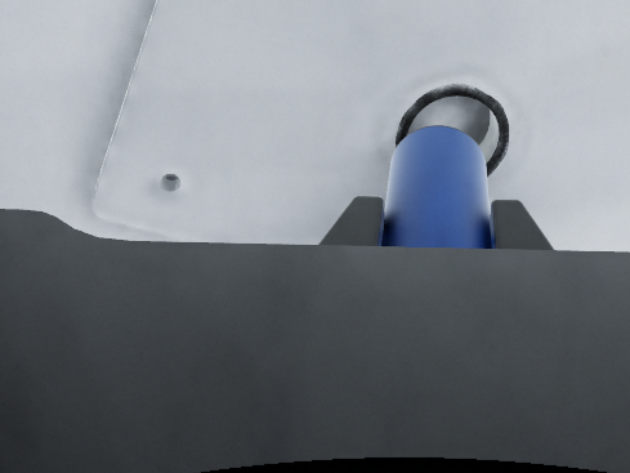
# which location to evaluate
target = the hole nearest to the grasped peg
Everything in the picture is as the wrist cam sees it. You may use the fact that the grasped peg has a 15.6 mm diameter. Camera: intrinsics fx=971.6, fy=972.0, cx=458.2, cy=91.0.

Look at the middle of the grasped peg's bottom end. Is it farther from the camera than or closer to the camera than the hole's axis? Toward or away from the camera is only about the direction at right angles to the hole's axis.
closer
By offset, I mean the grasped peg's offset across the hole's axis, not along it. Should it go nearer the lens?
No
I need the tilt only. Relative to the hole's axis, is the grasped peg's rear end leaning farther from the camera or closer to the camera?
closer
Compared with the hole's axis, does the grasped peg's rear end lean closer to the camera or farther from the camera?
closer
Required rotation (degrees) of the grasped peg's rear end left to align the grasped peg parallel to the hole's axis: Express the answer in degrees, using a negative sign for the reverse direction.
-10
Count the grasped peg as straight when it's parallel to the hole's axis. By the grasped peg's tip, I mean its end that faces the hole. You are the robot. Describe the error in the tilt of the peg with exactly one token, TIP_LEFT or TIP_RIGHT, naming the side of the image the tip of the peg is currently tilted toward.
TIP_RIGHT
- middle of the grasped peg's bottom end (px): (438, 167)
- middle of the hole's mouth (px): (453, 139)
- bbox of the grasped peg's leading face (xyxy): [390, 124, 485, 209]
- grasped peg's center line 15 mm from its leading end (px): (437, 212)
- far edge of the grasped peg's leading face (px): (454, 207)
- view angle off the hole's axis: 28 deg
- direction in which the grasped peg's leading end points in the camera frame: [-0.01, -0.37, 0.93]
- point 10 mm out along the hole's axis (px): (464, 165)
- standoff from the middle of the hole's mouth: 14.4 mm
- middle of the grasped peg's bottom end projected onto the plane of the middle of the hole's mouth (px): (423, 130)
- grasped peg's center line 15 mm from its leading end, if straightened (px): (456, 213)
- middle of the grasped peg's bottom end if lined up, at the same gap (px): (470, 177)
